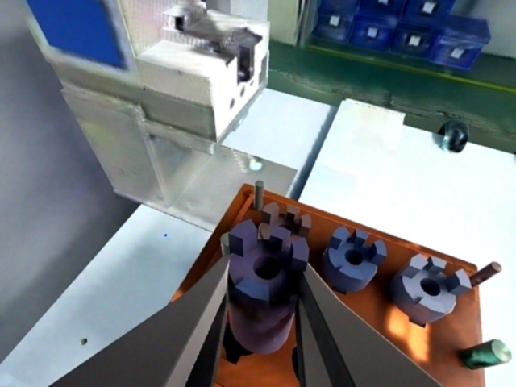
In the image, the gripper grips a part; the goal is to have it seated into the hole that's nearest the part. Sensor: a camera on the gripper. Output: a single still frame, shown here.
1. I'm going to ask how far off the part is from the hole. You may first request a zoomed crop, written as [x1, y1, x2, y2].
[160, 187, 360, 387]
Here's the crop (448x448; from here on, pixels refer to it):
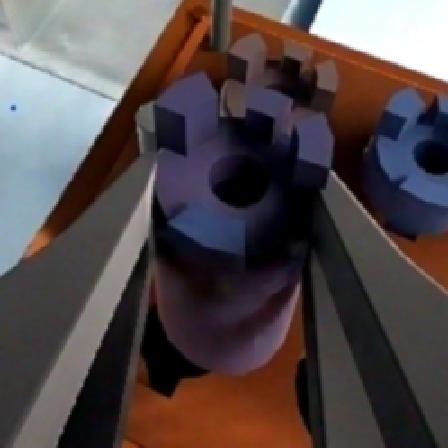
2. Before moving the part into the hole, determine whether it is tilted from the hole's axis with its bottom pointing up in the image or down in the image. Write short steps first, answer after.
Bottom at [224, 305]
50 mm back along its center line: [233, 182]
If it were straight, that would be at [238, 218]
The difference has a component of 36.7 px up in the image
At about 5.89 px/mm, that's 36.7 / 5.89 = 6.2 mm
Its tail end leans asin(6.2 / 50) = 7° that way, so its bottom points down in the image
Answer: down
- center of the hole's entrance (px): [185, 315]
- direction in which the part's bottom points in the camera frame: [-0.02, 0.72, 0.69]
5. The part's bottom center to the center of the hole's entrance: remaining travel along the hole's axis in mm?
Hard to tell when looking along the axis: roughly 6 to 24 mm. A look from the side would settle it.
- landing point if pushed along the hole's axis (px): [222, 318]
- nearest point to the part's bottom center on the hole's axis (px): [185, 303]
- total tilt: 7°
